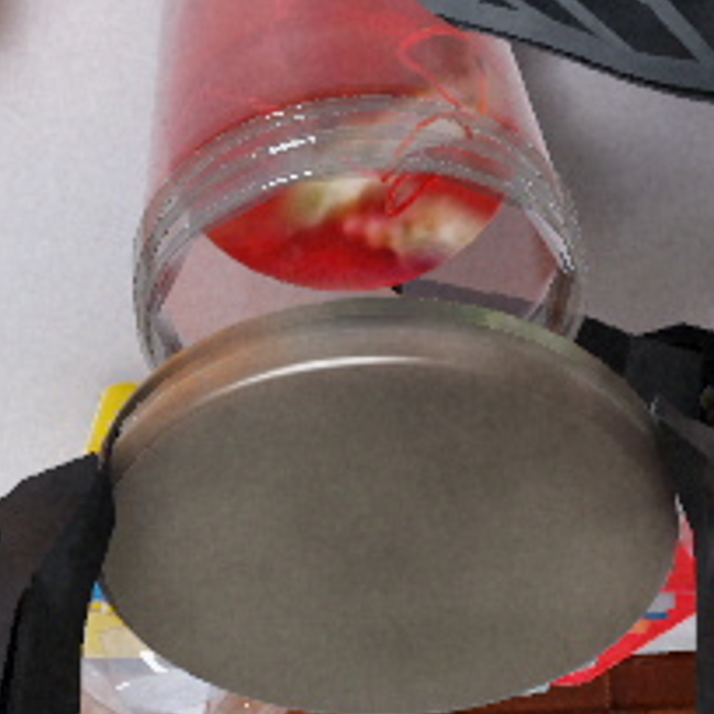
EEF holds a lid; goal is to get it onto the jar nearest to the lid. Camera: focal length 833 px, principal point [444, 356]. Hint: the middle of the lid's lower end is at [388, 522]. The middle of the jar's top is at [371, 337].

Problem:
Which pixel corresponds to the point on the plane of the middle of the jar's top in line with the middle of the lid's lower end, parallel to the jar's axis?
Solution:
[363, 322]
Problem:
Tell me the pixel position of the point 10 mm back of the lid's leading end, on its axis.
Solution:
[388, 577]
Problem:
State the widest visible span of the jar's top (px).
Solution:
457
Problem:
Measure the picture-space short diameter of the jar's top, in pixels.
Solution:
289
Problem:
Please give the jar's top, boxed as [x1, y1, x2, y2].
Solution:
[134, 162, 588, 454]
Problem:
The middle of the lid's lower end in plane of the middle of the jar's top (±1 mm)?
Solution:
no
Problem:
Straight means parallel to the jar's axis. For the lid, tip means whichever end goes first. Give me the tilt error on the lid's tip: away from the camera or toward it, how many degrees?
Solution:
Away from the camera, 13°
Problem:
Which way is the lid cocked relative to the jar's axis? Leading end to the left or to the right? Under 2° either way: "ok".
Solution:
right
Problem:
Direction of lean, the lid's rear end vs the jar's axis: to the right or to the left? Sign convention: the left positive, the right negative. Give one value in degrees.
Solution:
6
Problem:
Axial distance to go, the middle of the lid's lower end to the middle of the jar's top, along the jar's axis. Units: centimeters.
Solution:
3.97 cm
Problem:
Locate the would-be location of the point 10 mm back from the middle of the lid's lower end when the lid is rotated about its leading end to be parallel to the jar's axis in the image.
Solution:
[396, 584]
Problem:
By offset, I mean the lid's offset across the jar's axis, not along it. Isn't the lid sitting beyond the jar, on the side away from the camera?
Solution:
No
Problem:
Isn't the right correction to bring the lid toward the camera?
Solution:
No
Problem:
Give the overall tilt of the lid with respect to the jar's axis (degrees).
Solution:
15
